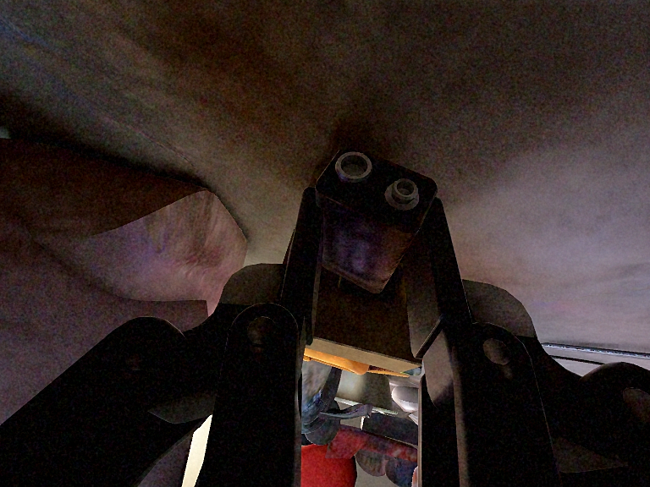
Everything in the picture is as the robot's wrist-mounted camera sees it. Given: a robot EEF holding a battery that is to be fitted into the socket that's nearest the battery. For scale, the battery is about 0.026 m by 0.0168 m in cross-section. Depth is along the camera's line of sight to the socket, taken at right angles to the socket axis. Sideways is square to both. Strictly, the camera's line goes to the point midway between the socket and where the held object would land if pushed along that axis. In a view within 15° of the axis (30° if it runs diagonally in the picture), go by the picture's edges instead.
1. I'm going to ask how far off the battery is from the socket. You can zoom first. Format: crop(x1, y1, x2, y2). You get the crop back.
crop(270, 90, 490, 310)
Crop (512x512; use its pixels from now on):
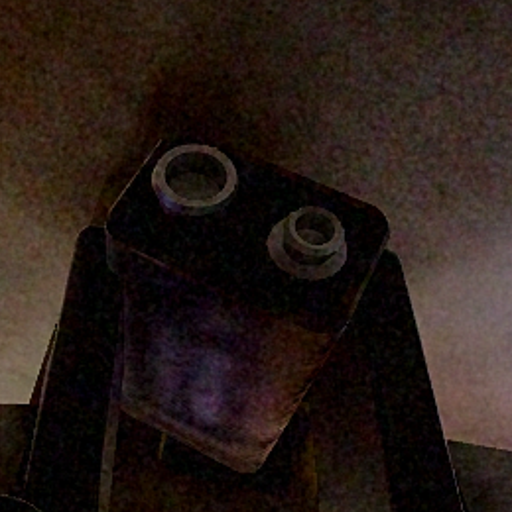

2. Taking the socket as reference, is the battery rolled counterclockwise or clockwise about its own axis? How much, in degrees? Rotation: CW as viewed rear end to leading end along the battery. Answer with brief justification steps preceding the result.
Across its leading end, its midline runs from (129, 361) to (276, 436)
Matched to the socket, that would run from (121, 379) to (282, 416)
So it's rolled about 15° clockwise
Final answer: 15 deg clockwise

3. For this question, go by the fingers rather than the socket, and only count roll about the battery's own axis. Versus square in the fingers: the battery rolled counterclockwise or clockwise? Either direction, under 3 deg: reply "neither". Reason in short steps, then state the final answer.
Across its leading end, its midline runs from (129, 361) to (276, 436)
Square in the fingers, that would run from (119, 389) to (283, 405)
So it's rolled about 24° clockwise
Final answer: Clockwise

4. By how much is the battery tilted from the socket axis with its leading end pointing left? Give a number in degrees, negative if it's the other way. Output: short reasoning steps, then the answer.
Leading end at (200, 397)
30 mm back along its center line: (227, 298)
If it were straight, that would be at (227, 295)
The difference has a component of 1.4 px right
At about 8.42 px/mm, that's 1.4 / 8.42 = 0.2 mm
Its rear end leans asin(0.2 / 30) = 0° that way
Final answer: 0

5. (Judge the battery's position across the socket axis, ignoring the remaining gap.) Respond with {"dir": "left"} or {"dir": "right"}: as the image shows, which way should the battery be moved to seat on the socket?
{"dir": "right"}

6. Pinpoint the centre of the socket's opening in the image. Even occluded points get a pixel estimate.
(243, 436)

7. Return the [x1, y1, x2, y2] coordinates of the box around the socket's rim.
[154, 373, 328, 505]

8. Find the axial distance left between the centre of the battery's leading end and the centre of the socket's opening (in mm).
11.6

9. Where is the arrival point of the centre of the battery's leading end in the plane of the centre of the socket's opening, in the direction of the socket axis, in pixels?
(193, 425)
